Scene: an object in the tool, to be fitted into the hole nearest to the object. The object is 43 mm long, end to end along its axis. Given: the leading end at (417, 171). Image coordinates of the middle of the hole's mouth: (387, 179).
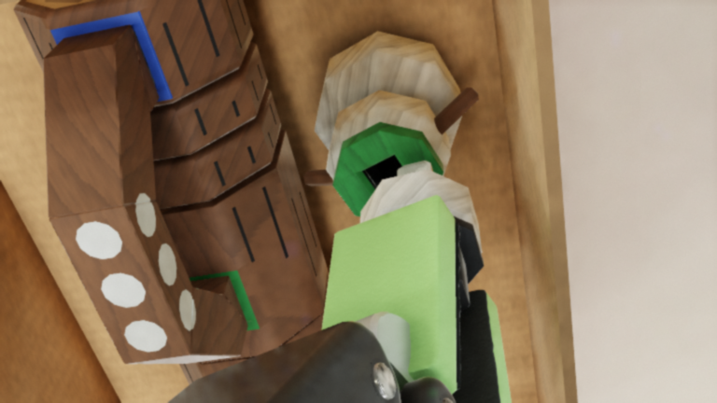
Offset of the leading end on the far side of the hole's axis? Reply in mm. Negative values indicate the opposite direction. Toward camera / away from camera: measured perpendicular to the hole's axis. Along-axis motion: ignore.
-3
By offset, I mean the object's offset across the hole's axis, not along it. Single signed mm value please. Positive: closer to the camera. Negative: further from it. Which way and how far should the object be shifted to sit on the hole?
-3
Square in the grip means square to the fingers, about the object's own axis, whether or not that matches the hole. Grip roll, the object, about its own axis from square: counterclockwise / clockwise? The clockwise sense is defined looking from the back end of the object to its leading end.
Clockwise
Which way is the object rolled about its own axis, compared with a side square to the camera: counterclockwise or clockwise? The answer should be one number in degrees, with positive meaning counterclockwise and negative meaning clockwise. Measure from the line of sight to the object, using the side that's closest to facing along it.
13
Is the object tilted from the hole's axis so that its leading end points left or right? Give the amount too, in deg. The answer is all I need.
0 deg
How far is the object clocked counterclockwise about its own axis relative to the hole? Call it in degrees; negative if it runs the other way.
-14
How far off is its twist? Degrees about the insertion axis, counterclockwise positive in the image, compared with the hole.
-14
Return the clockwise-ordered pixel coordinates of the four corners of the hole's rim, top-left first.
(358, 173), (395, 154), (417, 185), (380, 203)
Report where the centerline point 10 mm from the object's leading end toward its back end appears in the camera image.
(418, 197)
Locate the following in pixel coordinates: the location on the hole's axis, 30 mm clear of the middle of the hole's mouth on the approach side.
(386, 256)
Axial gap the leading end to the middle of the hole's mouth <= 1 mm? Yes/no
Yes
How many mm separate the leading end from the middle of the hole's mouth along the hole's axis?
1 mm
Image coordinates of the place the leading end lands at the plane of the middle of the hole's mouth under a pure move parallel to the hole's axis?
(417, 169)
